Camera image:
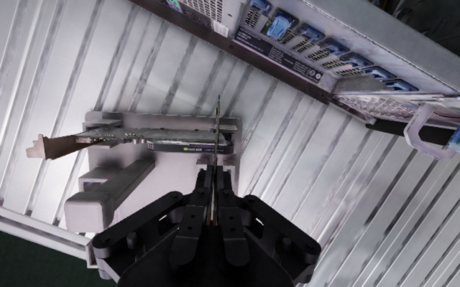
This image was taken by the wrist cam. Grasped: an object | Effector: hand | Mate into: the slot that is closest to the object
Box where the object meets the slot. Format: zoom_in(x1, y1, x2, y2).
zoom_in(130, 100, 280, 250)
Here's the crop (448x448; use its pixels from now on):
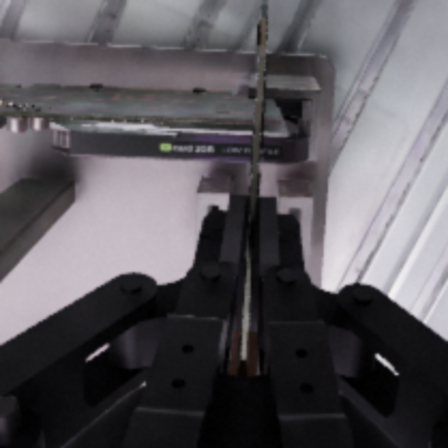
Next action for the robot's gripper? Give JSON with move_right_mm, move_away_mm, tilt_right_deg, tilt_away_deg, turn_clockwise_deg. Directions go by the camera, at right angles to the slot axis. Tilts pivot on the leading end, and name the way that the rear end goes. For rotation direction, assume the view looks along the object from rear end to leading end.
{"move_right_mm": -0.1, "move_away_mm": 6.0, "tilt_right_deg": 0, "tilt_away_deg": 11, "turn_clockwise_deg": 0}
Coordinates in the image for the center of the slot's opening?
(243, 354)
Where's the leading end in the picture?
(245, 322)
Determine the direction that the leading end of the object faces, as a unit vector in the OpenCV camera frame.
[-0.09, 0.77, 0.63]
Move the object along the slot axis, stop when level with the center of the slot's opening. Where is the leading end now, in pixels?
(242, 366)
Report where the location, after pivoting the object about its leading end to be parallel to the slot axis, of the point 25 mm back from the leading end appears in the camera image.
(247, 272)
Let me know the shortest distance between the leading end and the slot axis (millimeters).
6
